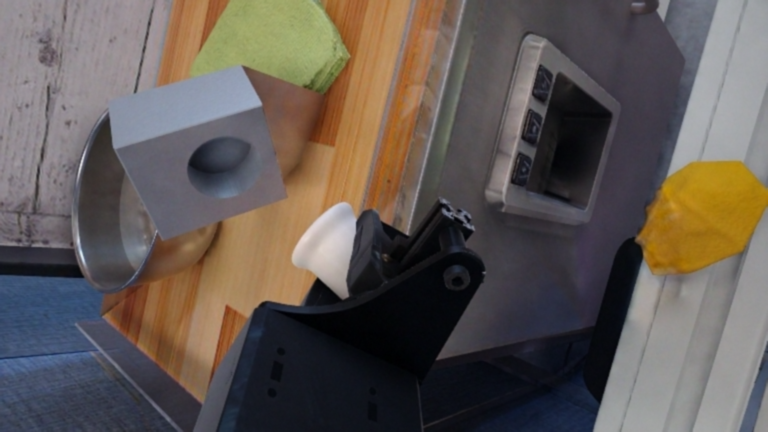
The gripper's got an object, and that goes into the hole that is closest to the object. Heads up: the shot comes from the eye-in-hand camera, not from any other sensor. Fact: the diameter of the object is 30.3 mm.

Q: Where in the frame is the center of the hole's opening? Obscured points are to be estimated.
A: [225, 168]
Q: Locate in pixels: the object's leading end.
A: [319, 232]
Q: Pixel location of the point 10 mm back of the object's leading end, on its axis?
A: [338, 249]
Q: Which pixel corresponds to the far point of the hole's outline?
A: [238, 194]
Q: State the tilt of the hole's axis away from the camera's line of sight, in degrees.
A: 34
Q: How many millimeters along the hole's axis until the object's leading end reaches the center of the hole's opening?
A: 53 mm
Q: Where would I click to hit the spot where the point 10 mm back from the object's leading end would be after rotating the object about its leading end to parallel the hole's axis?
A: [328, 249]
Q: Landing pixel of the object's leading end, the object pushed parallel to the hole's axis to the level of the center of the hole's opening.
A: [280, 157]
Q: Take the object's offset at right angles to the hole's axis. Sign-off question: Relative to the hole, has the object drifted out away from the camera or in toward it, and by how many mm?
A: Out away from the camera, 6 mm
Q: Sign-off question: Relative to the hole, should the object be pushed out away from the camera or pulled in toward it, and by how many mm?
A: In toward the camera, 6 mm
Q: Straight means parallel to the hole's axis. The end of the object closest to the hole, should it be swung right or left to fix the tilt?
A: It should be swung right.
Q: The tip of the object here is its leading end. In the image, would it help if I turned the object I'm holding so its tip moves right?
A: Yes
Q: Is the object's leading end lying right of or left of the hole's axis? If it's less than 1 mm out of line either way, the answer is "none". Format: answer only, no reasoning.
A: right
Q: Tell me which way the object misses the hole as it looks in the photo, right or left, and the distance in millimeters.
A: Right, 23 millimeters
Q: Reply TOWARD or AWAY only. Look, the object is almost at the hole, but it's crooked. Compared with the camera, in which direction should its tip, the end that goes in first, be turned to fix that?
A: AWAY
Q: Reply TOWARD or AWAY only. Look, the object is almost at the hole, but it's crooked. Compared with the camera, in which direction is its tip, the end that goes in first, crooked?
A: TOWARD
